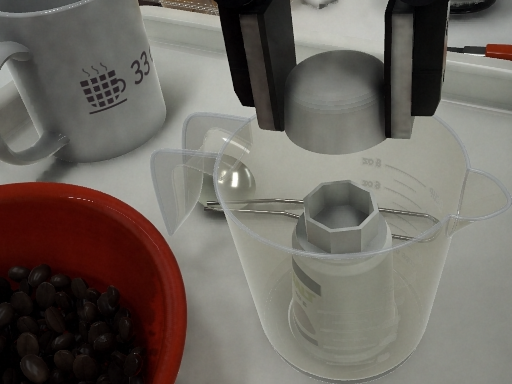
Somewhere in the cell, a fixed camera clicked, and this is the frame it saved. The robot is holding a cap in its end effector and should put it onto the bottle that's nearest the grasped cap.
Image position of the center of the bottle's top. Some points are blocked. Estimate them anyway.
(340, 204)
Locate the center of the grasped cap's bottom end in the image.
(339, 119)
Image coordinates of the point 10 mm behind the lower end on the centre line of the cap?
(337, 90)
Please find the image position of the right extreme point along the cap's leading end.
(397, 115)
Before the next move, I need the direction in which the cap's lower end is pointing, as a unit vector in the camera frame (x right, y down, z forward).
[0.15, 0.75, 0.65]
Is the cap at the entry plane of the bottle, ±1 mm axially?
No
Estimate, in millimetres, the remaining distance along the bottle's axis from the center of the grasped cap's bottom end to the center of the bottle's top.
41 mm
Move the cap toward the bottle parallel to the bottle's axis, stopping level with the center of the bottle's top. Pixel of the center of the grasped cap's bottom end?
(342, 220)
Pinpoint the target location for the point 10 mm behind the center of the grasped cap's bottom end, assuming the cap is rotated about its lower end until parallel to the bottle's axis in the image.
(339, 90)
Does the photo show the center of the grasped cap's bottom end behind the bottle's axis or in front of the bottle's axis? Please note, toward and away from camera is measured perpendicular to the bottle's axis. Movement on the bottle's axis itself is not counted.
In front
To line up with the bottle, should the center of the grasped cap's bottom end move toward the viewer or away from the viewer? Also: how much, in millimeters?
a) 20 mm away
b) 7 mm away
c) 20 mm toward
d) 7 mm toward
b
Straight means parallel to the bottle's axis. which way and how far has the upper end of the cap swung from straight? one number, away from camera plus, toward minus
+1.5°
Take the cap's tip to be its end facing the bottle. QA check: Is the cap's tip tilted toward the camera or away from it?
The tip is tilted 1.5° toward the camera.
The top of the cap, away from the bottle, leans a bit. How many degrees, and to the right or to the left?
1.9° to the left
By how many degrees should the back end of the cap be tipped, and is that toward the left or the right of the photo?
1.9°, toward the right.
